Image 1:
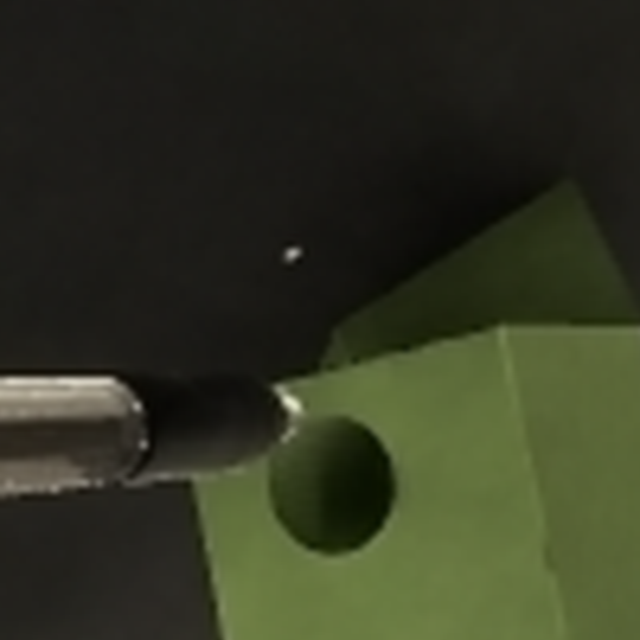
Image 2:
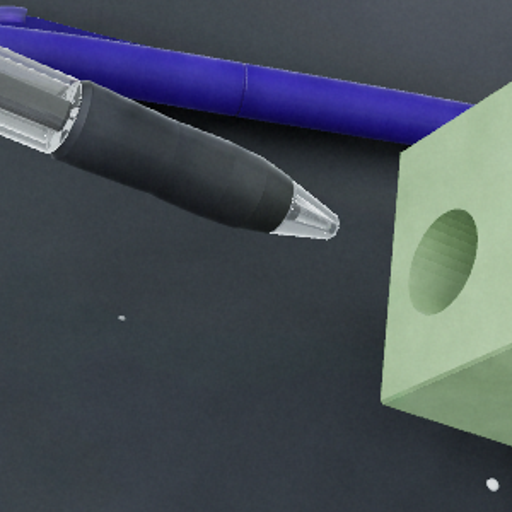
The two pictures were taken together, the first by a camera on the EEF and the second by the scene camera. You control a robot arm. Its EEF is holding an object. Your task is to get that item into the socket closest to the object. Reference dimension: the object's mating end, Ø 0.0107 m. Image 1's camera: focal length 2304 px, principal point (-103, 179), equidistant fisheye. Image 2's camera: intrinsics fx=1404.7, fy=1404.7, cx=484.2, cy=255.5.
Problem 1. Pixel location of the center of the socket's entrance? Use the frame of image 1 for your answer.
(331, 485)
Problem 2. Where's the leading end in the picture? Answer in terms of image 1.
(289, 416)
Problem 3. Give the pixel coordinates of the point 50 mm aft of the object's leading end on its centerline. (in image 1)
(43, 433)
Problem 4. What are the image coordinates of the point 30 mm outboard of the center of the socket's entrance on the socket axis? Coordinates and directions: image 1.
(204, 500)
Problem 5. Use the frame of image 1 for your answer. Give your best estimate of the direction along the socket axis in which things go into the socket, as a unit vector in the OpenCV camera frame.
[0.59, 0.06, 0.81]
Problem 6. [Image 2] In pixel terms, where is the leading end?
(332, 227)
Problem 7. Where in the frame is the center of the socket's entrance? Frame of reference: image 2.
(442, 261)
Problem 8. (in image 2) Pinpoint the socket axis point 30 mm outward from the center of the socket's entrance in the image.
(256, 187)
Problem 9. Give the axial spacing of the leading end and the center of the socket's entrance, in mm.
14 mm
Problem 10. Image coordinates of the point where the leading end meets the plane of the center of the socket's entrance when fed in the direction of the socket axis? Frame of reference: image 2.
(411, 259)
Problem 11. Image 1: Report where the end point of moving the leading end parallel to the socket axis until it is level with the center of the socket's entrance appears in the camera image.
(343, 412)
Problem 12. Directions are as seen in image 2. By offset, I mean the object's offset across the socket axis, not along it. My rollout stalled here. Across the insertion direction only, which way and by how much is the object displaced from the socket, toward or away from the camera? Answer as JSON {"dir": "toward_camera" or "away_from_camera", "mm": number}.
{"dir": "away_from_camera", "mm": 8}
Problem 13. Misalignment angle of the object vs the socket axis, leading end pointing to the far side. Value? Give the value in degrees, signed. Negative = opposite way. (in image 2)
0
